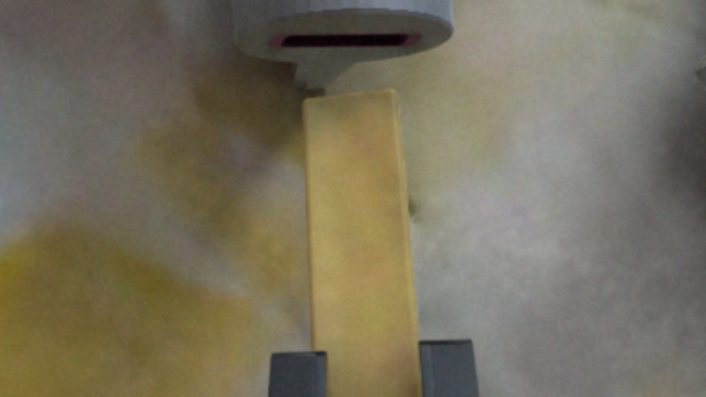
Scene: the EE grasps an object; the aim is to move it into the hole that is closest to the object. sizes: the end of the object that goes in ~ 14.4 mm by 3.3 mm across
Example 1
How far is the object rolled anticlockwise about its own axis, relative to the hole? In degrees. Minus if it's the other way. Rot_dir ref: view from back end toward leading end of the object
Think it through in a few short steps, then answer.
Across its leading end, its midline runs from [302, 99] to [397, 90]
Matched to the hole, that would run from [302, 93] to [397, 96]
So it's rolled about 17° anticlockwise
=> 17
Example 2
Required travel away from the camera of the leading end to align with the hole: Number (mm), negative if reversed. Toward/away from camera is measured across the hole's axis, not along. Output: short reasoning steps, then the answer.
Leading end at [350, 95], hole at [345, 40]
Gap along the axis ≈ 8.5 mm
Pushed straight in, it lands at [345, 35]
Its miss has a component of 5.4 px nearer to the camera
Scale that way ≈ 1.63 px/mm
Offset = 5.4 / 1.63 = 3.3 mm
=> 3.3
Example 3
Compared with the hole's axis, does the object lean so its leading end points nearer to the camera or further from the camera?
further
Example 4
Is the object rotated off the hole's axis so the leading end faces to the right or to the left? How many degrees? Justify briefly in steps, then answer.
Leading end at [350, 95]
30 mm back along its center line: [363, 300]
If it were straight, that would be at [365, 308]
The difference has a component of 1.4 px to the left
At about 7.36 px/mm, that's 1.4 / 7.36 = 0.2 mm
Its back end leans asin(0.2 / 30) = 0° that way
=> 0°
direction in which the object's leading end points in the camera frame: [-0.09, -0.95, 0.29]
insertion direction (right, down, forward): [-0.08, -1.00, 0.04]
